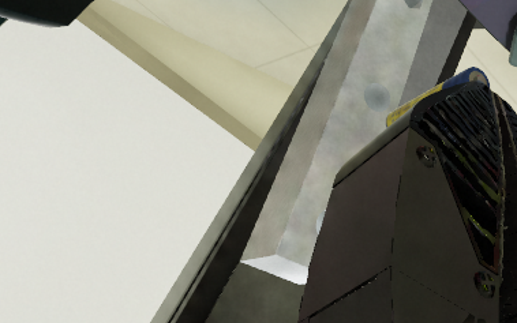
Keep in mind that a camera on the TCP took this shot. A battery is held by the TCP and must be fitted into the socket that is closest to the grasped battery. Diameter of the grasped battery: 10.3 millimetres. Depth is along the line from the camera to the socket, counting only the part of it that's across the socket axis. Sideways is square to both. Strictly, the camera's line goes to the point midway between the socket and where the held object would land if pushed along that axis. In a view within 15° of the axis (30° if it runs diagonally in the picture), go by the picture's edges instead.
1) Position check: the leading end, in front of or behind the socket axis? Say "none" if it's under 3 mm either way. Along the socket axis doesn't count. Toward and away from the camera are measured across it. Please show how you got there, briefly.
Leading end at [396, 125], socket at [377, 97]
Gap along the axis ≈ 12.3 mm
Pushed straight in, it lands at [379, 133]
Its miss has a component of 14.8 px toward the viewer
Scale that way ≈ 2.21 px/mm
Offset = 14.8 / 2.21 = 6.7 mm
So: In front
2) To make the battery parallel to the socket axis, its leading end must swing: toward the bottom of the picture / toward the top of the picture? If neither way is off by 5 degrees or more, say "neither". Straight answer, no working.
neither
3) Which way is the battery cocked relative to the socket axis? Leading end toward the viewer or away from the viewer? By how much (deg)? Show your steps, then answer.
If it were straight, the battery would be seen about 35° from end-on
It's seen about 40° from end-on
Its rear end leans 40 - 35 = 5° away from the viewer, so its leading end points toward the viewer
So: 5 degrees toward
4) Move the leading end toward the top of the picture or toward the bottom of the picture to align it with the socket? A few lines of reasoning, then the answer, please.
Leading end at [396, 125], socket at [377, 97]
Gap along the axis ≈ 12.3 mm
Pushed straight in, it lands at [379, 133]
Its miss has a component of 32.8 px toward the bottom of the picture
Scale that way ≈ 2.64 px/mm
Offset = 32.8 / 2.64 = 12.4 mm
So: Up
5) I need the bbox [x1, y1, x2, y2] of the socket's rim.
[364, 83, 390, 111]
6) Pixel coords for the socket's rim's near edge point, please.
[366, 103]
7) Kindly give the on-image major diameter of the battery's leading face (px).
29
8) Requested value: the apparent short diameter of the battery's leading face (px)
22
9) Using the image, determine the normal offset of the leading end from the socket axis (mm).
14.1
